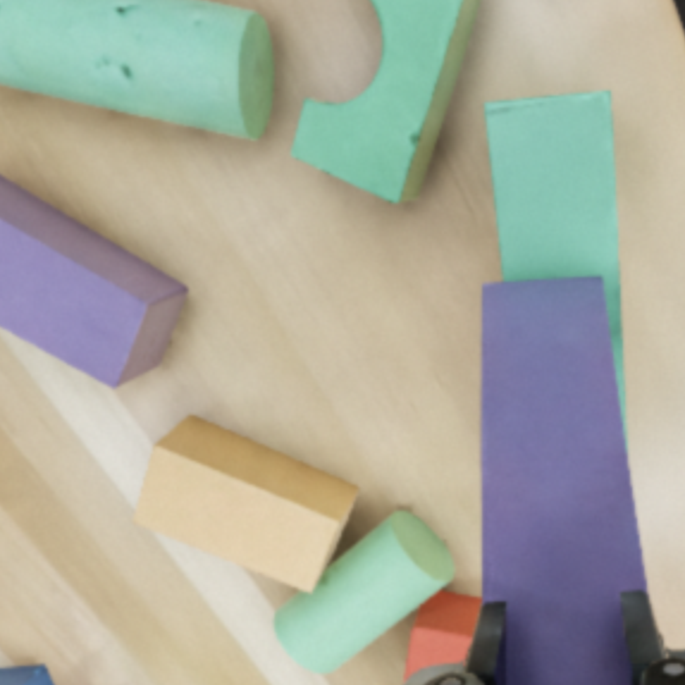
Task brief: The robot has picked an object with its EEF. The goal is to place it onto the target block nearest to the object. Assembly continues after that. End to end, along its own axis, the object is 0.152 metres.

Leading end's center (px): [551, 397]
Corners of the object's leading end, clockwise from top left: [481, 282], [602, 274], [612, 499], [505, 505]
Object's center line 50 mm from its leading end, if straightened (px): [547, 448]
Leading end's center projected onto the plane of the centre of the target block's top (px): [551, 395]

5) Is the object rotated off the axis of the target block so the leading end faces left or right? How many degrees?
0.0 degrees

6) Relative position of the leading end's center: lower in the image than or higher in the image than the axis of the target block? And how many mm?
Lower, 11.2 mm

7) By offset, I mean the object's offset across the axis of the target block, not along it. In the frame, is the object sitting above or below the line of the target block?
Below

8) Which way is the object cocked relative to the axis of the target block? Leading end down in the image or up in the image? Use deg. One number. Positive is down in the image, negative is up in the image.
0.0
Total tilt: 0.0 degrees
